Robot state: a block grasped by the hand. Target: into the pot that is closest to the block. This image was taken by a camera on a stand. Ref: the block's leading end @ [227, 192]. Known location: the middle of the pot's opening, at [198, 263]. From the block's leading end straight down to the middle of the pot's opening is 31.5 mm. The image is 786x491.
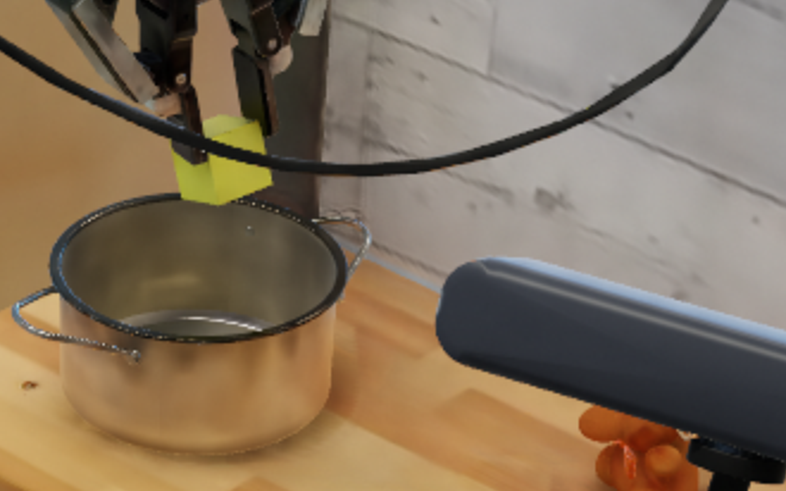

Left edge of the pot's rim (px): [60, 259]
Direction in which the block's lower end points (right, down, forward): [0.20, 0.94, 0.27]
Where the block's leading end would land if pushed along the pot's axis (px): [225, 255]
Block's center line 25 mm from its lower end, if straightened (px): [228, 140]
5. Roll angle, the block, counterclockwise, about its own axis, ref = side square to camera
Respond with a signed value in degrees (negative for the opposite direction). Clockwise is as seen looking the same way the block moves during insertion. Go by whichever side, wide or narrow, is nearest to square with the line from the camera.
32.5
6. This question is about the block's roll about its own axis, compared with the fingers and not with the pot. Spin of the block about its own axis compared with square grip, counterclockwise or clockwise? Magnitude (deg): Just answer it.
Counterclockwise, 8.2°
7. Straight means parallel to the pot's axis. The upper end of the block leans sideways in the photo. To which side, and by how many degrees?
Left, 13.7°
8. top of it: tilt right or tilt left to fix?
right
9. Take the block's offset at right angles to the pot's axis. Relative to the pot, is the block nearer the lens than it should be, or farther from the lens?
Farther
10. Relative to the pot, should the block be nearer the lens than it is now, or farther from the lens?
Nearer
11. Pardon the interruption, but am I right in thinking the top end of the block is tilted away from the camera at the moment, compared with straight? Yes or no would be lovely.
Yes
